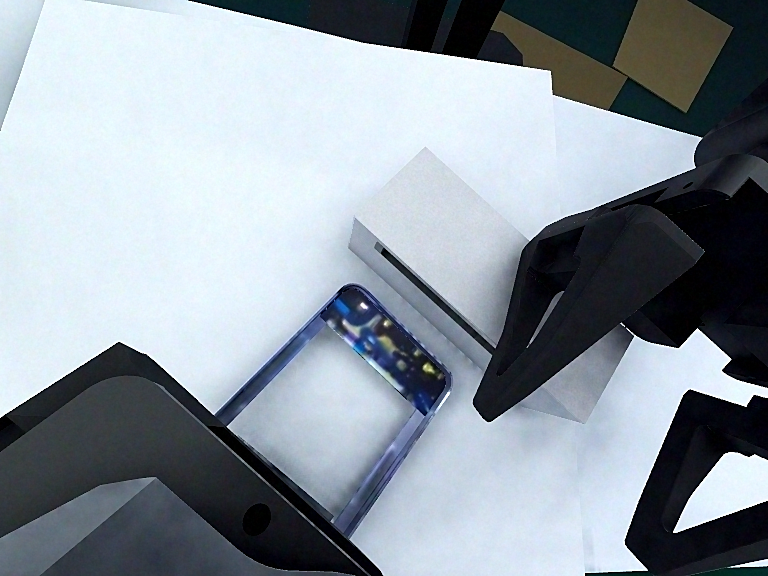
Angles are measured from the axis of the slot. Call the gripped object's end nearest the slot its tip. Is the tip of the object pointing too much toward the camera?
No
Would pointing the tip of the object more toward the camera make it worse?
No
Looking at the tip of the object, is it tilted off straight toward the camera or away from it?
Away
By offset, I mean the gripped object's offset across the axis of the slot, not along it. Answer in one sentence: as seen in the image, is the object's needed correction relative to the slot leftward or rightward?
Its needed correction is rightward.
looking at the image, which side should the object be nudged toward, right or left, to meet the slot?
right
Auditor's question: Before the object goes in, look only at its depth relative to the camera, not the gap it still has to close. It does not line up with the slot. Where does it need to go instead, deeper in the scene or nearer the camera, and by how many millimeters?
Nearer the camera, 21 mm
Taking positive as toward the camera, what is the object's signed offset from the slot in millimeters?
-21 mm
